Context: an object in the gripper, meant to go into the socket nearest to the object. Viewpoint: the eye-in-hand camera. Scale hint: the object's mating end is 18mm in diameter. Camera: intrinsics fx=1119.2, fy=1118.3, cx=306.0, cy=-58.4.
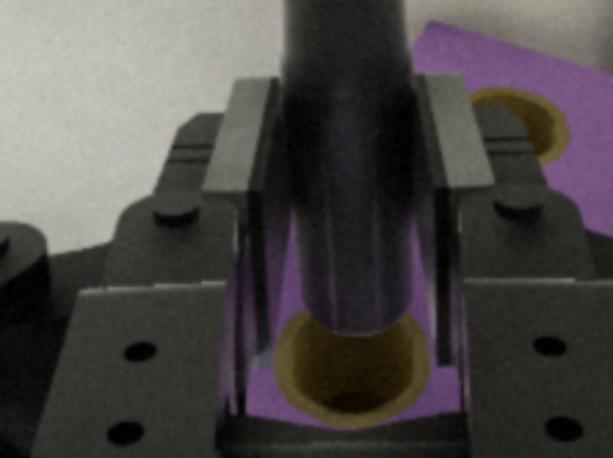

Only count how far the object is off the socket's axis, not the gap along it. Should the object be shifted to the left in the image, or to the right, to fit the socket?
It should be shifted to the left.
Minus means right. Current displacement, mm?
-1.3 mm
